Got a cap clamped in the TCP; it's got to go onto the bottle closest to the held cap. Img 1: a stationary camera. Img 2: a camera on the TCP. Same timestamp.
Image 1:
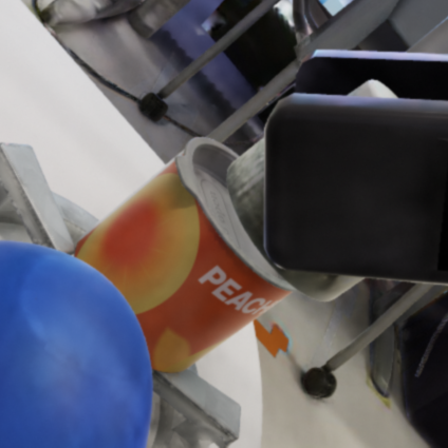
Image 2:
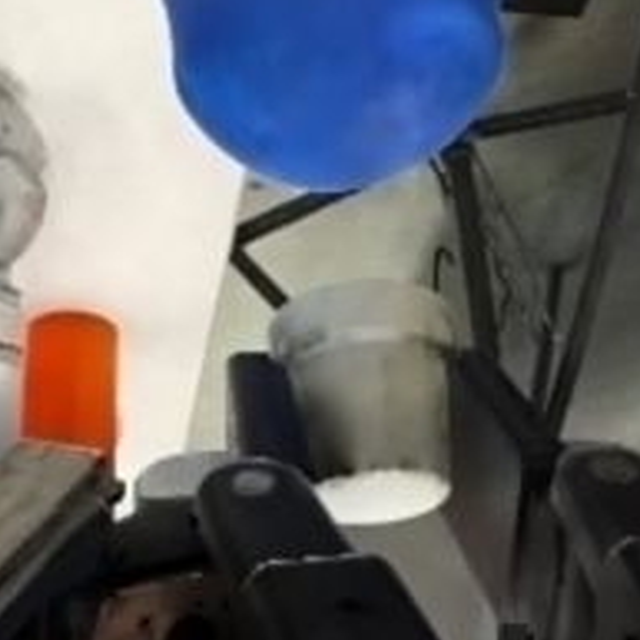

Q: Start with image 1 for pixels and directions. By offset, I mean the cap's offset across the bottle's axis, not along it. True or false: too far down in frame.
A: True
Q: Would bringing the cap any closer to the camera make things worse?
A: No
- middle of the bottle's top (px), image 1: [112, 329]
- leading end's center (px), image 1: [283, 229]
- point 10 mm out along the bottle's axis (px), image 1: [157, 295]
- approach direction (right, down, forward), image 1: [-0.75, 0.59, 0.28]
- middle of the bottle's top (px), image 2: [363, 160]
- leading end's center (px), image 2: [359, 325]
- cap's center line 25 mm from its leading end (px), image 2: [375, 500]
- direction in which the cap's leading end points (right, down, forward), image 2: [0.01, -0.86, 0.51]
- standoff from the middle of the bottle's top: 30.9 mm
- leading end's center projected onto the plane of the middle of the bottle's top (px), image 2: [342, 141]
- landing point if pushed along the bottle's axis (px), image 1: [139, 335]
